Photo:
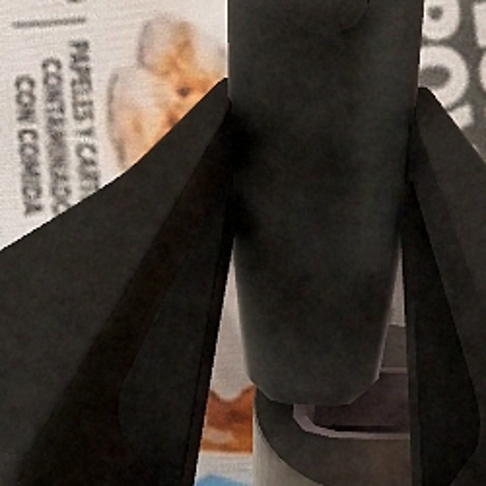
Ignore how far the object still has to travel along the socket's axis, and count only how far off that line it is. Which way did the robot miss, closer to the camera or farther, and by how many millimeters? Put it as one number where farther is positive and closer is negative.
+1.9 mm
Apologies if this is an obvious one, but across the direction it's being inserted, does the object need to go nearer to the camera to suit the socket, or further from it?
nearer
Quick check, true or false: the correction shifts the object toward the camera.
True
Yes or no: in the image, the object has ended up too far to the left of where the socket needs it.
Yes
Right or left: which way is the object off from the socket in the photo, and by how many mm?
Left, 12.7 mm
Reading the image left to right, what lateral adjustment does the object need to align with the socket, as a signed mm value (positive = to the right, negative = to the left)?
+12.7 mm
